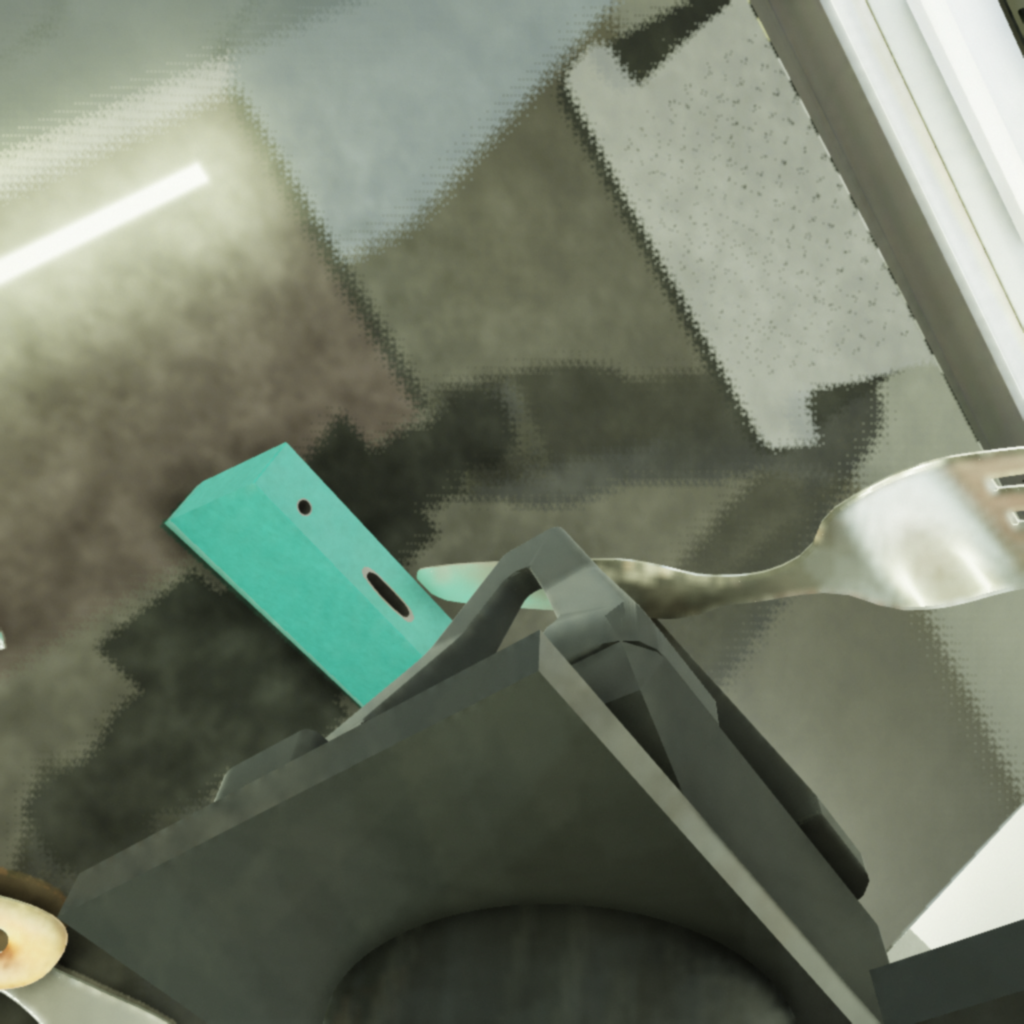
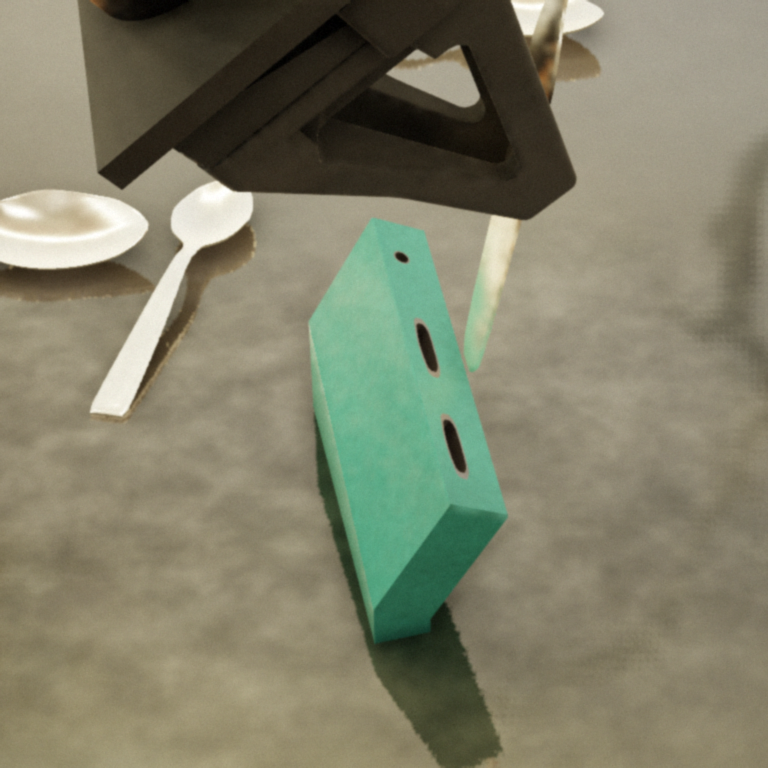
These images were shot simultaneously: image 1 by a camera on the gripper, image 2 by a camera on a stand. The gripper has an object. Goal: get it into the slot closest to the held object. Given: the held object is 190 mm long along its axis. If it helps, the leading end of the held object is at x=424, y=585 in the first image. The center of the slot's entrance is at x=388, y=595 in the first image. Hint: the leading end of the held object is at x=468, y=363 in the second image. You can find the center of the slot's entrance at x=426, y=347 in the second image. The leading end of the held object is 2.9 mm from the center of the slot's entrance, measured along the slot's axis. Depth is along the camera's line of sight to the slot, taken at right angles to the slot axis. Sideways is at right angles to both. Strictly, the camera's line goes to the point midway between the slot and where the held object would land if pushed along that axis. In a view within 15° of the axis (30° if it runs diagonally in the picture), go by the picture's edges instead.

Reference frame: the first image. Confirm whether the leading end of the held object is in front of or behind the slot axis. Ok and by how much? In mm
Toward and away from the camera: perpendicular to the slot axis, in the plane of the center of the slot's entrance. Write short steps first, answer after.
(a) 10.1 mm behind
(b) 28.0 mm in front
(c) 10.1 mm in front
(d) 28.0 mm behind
The first image: leading end at x=424, y=585, slot at x=388, y=595
The second image: leading end at x=468, y=363, slot at x=426, y=347
Let g be the gap along the axis, d the offset away from the first image's camera, and s the offset downward in the first image
s ≈ 0.0 mm
In the first image it looks 9.4 mm out along the axis: 0.66 g + 0.75 d = 9.4
In the second image it looks 10.1 mm across the axis (right is positive): 1.0 d - 0.04 s = 10.1
Solving: g = 2.8 mm, d = 10.1 mm
Answer: a
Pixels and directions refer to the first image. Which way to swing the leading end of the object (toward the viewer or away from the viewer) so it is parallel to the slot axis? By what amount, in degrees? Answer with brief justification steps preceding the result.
If it were straight, the object would be seen about 44° from end-on
It's seen about 30° from end-on
Its rear end leans 44 - 30 = 14° toward the viewer, so its leading end points away from the viewer
Answer: Toward, 14 deg
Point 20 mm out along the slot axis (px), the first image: x=443, y=580
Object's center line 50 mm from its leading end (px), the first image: x=543, y=582
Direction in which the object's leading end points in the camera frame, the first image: [-0.58, 0.07, 0.81]
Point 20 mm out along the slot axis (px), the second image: x=466, y=287
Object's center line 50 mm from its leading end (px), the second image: x=515, y=191
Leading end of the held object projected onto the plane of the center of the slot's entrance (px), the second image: x=462, y=372
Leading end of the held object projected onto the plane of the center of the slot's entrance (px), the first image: x=417, y=587
